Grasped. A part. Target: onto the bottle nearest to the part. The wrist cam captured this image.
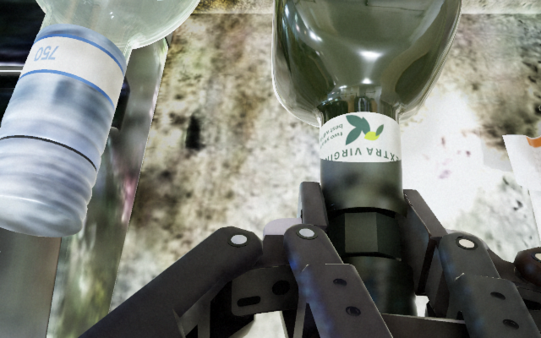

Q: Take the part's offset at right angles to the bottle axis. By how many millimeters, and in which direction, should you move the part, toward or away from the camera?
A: 3.1 mm away from the camera
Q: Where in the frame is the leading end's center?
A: x=363, y=271
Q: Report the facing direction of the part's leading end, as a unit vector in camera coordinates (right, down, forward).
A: [0.06, -0.88, 0.48]
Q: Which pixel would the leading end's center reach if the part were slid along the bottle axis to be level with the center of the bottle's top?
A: x=363, y=261
